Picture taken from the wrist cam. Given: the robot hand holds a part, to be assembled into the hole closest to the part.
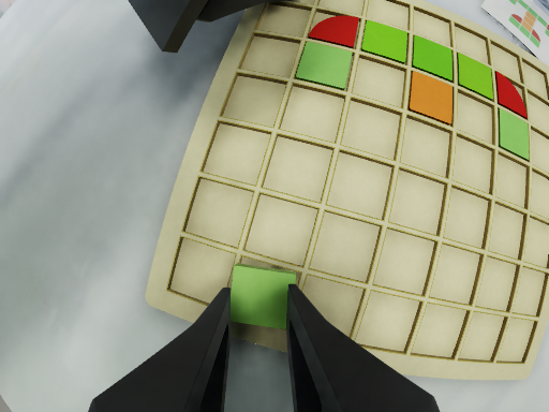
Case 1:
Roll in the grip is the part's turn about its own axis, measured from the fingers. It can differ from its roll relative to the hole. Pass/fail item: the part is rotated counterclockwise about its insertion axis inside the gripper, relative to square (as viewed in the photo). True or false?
False
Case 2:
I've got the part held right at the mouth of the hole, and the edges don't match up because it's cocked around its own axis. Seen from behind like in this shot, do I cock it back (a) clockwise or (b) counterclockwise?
a
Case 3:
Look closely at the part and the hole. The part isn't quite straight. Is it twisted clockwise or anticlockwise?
anticlockwise
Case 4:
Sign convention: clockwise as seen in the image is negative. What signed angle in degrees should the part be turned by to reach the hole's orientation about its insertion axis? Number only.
-7
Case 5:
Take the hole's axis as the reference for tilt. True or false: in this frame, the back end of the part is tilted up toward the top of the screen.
False
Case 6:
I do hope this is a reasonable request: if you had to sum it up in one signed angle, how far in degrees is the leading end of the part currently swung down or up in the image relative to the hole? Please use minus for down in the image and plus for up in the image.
+12°
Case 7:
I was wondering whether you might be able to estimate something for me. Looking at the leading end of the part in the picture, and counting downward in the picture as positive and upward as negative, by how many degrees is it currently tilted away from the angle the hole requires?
-12°
